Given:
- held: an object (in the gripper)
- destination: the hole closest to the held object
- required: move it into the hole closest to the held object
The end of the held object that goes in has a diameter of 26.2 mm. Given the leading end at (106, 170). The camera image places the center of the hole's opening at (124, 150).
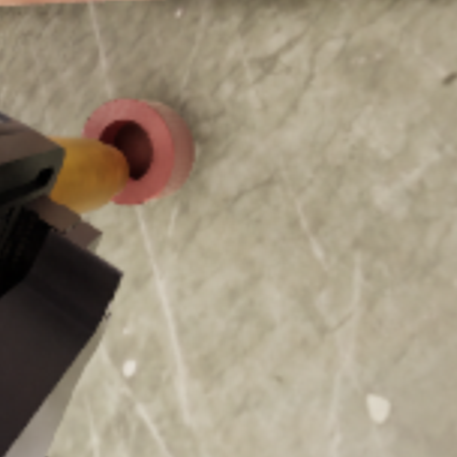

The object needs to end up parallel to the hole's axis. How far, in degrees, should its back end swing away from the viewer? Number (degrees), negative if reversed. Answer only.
0
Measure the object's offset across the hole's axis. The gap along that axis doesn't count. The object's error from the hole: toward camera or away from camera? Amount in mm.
Away from camera, 10 mm.
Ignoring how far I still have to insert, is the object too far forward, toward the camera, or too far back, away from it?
It's too far back.
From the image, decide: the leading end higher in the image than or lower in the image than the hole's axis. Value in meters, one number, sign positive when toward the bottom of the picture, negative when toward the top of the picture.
+0.008
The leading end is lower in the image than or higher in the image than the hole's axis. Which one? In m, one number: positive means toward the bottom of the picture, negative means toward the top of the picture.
+0.008
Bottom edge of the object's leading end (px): (109, 197)
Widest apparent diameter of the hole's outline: 64 px
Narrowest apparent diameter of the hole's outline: 56 px
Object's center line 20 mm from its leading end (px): (87, 173)
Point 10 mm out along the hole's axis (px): (116, 151)
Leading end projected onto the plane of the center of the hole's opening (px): (106, 170)
